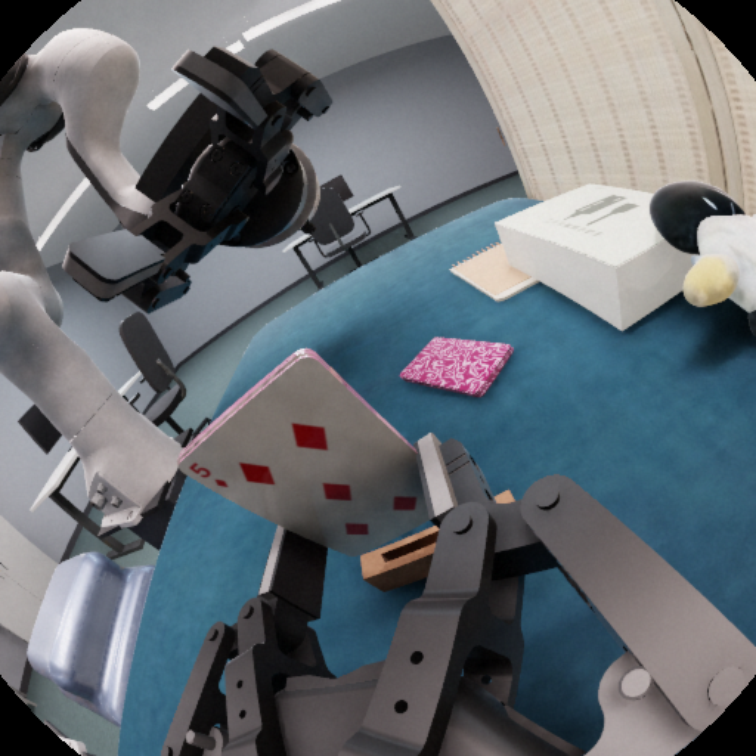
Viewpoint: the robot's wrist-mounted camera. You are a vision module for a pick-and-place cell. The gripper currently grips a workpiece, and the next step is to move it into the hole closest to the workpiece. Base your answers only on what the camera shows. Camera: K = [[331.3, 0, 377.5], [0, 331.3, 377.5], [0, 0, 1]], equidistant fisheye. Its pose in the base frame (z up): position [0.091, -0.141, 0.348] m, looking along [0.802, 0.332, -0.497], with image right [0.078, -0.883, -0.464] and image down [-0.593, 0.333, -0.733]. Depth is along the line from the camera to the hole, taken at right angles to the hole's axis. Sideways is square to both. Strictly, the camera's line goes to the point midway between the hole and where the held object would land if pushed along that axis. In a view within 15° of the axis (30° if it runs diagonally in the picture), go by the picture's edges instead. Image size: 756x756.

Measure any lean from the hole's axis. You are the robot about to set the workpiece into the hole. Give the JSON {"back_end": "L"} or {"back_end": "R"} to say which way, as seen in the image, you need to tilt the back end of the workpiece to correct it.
{"back_end": "R"}
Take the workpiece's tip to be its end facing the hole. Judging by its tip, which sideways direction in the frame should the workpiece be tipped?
Left
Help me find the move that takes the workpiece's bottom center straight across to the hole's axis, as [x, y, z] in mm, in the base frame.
[6.1, -4.9, 0.0]
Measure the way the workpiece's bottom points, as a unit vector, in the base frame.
[0.13, -0.12, -0.98]
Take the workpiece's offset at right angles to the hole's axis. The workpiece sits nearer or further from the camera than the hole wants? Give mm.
Nearer, 2 mm.
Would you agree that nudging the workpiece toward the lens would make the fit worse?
Yes
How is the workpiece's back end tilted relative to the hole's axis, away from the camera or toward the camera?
toward
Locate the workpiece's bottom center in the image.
(405, 527)
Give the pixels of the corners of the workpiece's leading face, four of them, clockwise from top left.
(352, 548), (461, 490), (465, 500), (354, 558)
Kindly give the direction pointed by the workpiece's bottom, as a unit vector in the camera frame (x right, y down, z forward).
[0.57, 0.61, 0.55]
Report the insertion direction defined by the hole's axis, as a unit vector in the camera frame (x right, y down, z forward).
[0.46, 0.73, 0.50]
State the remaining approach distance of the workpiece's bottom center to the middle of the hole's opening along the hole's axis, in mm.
25 mm
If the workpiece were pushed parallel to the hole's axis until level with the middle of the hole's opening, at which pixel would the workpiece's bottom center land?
(426, 549)
